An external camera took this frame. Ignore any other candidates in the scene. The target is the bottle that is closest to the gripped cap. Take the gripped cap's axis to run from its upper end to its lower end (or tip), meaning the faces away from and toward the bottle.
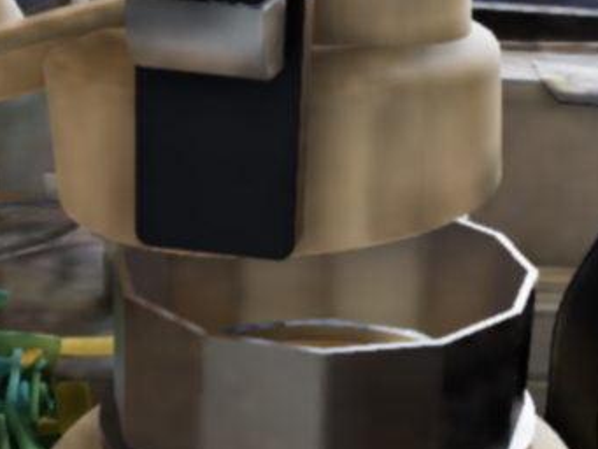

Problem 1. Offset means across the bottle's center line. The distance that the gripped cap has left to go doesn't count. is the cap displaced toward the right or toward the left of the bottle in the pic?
toward the left
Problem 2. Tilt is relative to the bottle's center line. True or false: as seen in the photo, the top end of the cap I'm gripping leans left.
True
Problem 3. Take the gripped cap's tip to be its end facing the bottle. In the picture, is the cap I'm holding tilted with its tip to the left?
No
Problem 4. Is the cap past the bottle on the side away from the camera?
Yes
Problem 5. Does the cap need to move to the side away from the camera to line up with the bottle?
No
